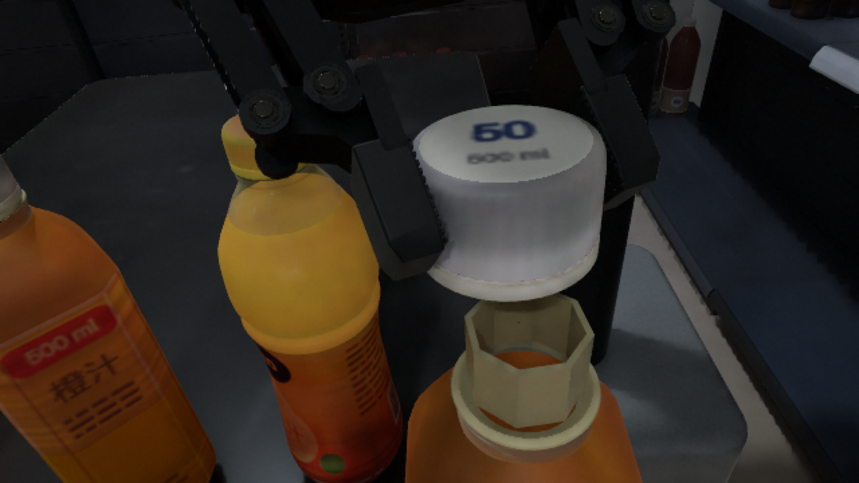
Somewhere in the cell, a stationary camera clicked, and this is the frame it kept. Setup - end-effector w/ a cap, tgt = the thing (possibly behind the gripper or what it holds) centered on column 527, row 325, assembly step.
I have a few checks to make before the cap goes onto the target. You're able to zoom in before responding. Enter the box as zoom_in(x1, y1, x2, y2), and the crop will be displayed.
zoom_in(320, 40, 710, 430)
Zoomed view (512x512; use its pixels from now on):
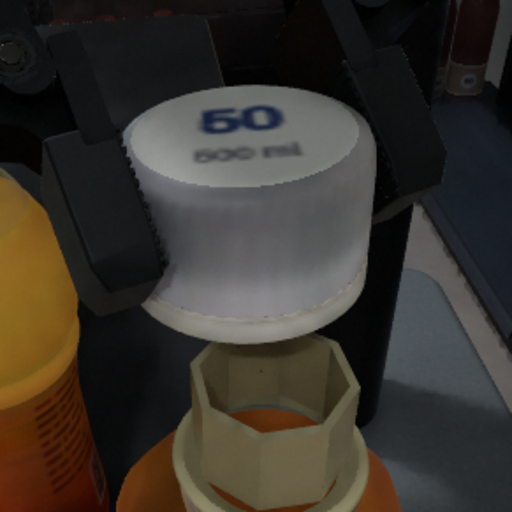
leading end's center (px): x=244, y=266
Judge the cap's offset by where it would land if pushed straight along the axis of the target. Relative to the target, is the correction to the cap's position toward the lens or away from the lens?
Away from the lens
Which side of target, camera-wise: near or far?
Near.
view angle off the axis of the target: 44.3 degrees
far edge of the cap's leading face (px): x=249, y=205
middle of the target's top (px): x=272, y=375
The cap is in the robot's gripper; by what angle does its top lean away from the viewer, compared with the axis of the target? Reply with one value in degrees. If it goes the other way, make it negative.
1.0
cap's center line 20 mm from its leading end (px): x=242, y=135
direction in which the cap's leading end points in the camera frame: [0.10, 0.81, 0.58]
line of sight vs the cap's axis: 53.6 degrees
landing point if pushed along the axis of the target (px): x=243, y=379
